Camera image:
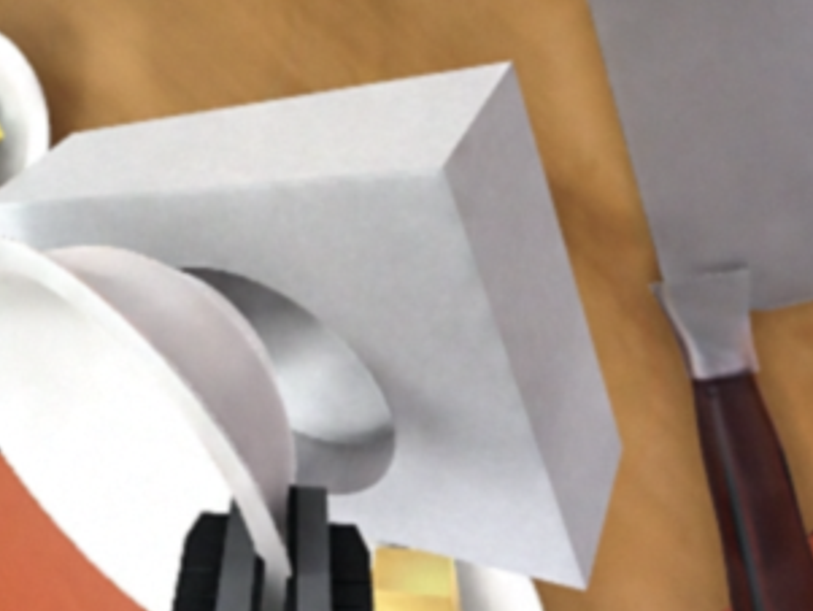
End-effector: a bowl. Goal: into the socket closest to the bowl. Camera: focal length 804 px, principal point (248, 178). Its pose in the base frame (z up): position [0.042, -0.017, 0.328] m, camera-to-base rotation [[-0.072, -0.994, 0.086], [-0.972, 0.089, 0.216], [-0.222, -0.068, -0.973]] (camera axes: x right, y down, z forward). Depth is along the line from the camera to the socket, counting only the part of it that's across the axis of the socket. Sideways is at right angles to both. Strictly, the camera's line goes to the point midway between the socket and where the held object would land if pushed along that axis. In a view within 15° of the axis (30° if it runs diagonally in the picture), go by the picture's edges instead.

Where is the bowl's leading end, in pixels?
(205, 349)

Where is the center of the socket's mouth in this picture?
(255, 387)

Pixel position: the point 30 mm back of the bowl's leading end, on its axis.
(101, 442)

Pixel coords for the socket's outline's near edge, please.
(314, 315)

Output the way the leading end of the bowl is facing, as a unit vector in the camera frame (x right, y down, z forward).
[0.63, -0.46, 0.62]

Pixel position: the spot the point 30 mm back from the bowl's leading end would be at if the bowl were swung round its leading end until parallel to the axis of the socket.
(119, 455)

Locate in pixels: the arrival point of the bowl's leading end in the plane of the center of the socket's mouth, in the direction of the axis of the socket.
(235, 312)

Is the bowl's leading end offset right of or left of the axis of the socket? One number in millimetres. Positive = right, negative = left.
-14

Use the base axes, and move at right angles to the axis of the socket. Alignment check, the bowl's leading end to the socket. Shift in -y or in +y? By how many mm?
0 mm

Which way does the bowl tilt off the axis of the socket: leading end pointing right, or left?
Right

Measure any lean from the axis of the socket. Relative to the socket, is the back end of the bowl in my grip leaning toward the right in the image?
No

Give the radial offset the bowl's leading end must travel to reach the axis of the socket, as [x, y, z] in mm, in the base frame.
[-19.2, -0.1, -14.2]

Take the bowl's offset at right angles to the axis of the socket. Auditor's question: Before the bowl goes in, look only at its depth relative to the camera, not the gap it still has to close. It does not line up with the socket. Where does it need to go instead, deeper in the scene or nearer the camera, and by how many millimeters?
Deeper in the scene, 19 mm

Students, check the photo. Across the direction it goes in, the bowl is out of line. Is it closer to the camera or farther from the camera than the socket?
Closer
